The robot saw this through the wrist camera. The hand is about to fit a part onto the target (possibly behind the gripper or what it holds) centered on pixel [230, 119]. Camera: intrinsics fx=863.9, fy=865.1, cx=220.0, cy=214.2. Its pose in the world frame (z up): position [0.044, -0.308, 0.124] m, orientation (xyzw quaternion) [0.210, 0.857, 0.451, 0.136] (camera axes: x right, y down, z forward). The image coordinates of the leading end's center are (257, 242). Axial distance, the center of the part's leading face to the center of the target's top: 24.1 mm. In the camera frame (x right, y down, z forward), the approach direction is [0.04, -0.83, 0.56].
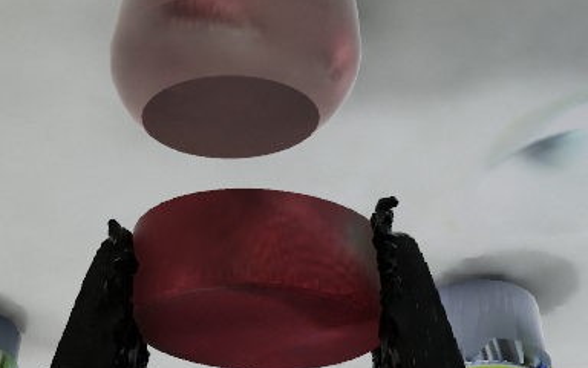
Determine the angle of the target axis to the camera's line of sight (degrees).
50 degrees
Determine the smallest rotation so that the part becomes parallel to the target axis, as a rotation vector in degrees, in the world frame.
[4, -2, 0]
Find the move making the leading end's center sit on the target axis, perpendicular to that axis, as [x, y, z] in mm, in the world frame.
[5.2, -0.1, 0.0]
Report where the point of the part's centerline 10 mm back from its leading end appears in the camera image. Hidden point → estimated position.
(255, 309)
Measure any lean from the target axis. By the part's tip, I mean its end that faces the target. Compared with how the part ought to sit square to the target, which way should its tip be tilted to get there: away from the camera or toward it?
Away from the camera
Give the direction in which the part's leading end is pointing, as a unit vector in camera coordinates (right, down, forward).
[0.05, -0.87, 0.49]
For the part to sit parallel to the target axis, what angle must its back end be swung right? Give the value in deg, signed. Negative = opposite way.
0
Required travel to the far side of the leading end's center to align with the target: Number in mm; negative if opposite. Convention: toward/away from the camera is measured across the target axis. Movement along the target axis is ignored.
+2.4
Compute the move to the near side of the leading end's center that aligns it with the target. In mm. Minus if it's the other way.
-2.4
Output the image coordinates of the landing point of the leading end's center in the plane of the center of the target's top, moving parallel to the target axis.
(260, 110)
